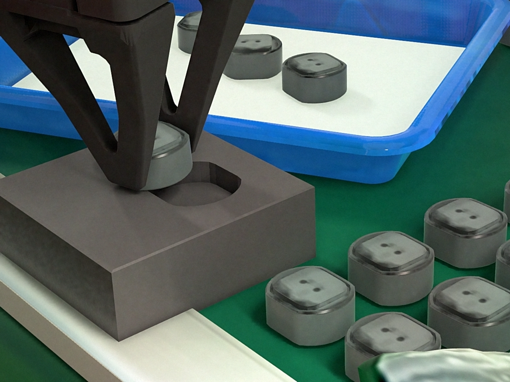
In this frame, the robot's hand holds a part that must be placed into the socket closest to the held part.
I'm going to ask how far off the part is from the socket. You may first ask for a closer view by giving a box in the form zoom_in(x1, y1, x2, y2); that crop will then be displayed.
zoom_in(40, 40, 300, 300)
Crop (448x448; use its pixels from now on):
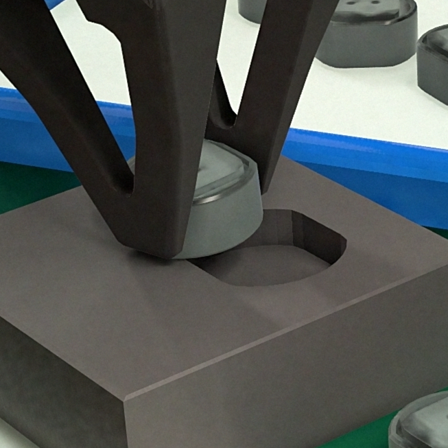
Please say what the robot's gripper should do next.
Tilt the part's tail end 3° right and 2° farther from the camera, pivoting on its leading end. Move the part 13.3 mm right and 9.5 mm closer to the camera. Then push it straight in.
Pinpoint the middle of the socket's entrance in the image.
(262, 246)
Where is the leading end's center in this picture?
(194, 226)
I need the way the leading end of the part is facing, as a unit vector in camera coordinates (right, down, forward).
[0.09, 0.86, 0.50]
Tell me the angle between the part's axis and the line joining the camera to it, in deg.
61
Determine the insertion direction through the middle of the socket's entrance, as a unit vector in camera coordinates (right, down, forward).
[0.04, 0.88, 0.47]
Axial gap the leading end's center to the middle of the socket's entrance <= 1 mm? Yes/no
Yes
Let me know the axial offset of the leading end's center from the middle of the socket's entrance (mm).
0.7
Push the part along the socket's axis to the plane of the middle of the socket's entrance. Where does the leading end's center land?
(194, 229)
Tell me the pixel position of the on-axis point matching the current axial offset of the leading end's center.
(262, 243)
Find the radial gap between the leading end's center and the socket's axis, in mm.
16.3
